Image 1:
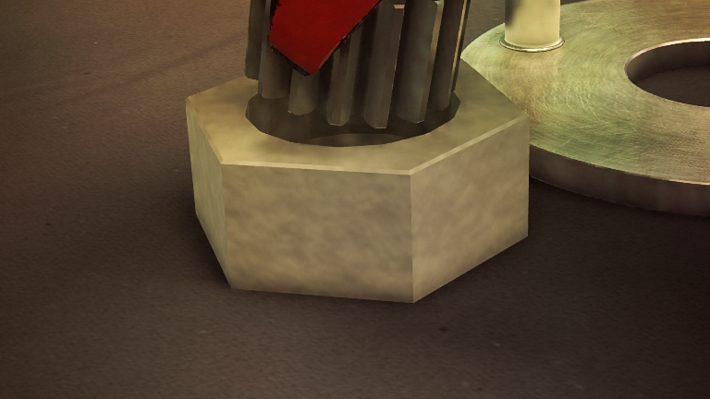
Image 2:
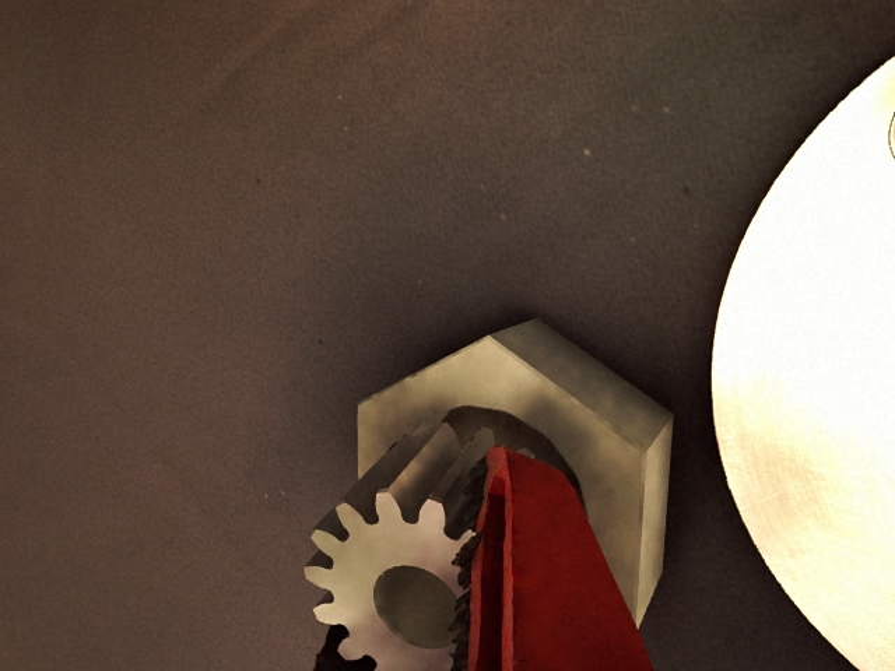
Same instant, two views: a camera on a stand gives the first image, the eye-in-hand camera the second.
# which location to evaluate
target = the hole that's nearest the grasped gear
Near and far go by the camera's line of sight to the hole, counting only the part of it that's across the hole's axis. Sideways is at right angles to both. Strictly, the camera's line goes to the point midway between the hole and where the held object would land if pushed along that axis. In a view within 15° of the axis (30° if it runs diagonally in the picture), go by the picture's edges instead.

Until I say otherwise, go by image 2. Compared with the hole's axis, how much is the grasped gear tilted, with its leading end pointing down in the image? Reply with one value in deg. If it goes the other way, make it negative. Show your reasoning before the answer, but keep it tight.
Leading end at [469, 521]
20 mm back along its center line: [430, 586]
If it were straight, that would be at [416, 567]
The difference has a component of 23.2 px down in the image
At about 6.14 px/mm, that's 23.2 / 6.14 = 3.8 mm
Its back end leans asin(3.8 / 20) = 11° that way, so its leading end points up in the image
Answer: -11

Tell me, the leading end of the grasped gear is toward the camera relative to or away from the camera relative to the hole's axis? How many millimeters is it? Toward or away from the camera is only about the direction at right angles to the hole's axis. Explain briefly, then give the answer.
Image 2: leading end at [469, 521], hole at [483, 511]
Image 1: leading end at [349, 77], hole at [352, 104]
Let g be the gap along the axis, d the offset away from image 2's camera, and s the offset downward in image 2
s ≈ -0.3 mm
In image 2 it looks 3.4 mm out along the axis: 0.56 g + 0.83 d = 3.4
In image 1 it looks 5.4 mm out along the axis: 0.93 g - 0.32 d - 0.16 s = 5.4
Solving: g = 5.8 mm, d = 0.2 mm
Answer: Away, 0.2 mm
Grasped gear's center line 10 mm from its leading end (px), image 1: [355, 32]
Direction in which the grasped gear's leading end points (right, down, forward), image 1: [-0.12, 0.85, 0.52]
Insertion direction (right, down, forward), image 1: [0.04, 0.90, 0.42]
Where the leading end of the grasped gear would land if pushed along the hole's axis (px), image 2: [481, 510]
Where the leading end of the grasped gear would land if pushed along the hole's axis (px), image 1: [350, 104]
